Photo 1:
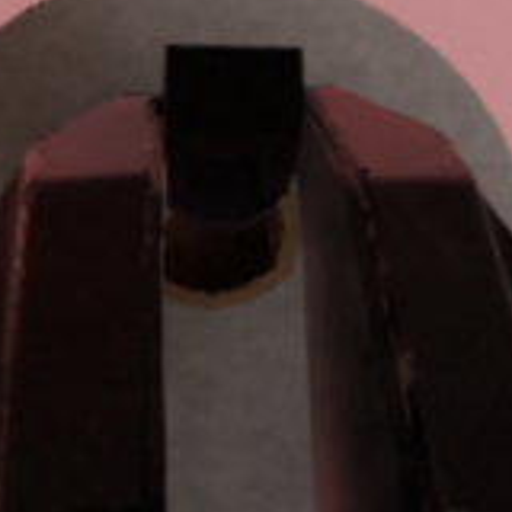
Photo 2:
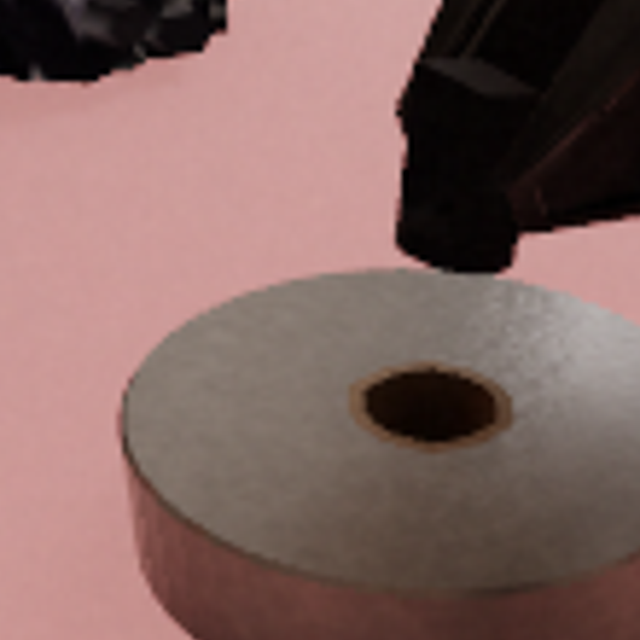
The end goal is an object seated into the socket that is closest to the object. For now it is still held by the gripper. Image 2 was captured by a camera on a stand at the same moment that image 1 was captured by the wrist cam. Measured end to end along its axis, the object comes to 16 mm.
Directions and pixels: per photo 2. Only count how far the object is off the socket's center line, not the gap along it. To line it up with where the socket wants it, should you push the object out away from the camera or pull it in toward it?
Pull in

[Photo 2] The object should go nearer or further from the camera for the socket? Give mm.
Nearer, 2 mm.

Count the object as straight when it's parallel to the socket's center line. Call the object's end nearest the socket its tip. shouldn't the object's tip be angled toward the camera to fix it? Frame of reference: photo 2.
no

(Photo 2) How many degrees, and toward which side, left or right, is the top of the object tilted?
6 degrees, right

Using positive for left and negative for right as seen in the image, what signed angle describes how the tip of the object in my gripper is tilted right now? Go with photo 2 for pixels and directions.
6°

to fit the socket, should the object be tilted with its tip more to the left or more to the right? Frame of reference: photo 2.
right

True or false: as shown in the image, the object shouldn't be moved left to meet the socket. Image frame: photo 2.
False

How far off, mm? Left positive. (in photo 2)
-2 mm
